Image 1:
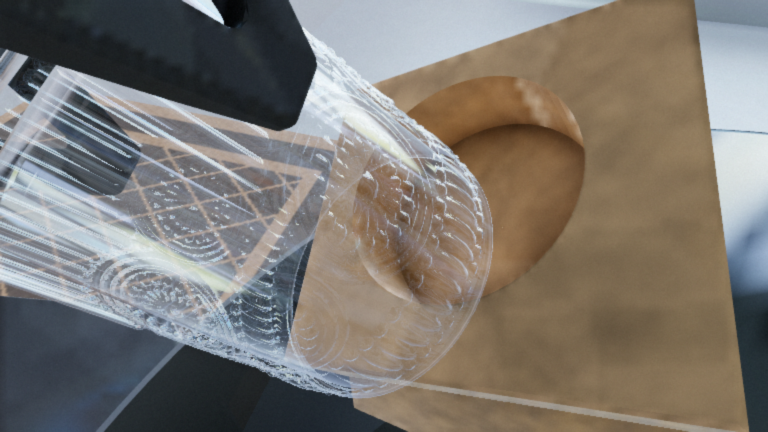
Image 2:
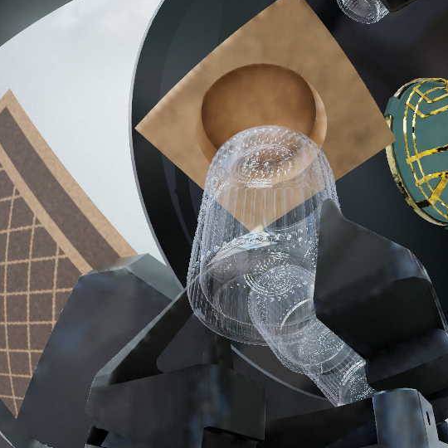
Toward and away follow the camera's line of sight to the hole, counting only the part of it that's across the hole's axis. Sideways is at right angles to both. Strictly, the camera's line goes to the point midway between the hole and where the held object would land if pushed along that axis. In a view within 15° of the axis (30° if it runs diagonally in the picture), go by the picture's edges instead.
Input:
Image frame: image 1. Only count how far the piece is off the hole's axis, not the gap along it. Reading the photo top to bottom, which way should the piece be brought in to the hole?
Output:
Toward the top
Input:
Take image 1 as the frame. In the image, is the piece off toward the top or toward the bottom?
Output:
Bottom
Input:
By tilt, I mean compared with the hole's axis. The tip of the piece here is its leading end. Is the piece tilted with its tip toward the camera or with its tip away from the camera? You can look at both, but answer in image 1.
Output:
It's tilted 4.8° with its tip toward the camera.
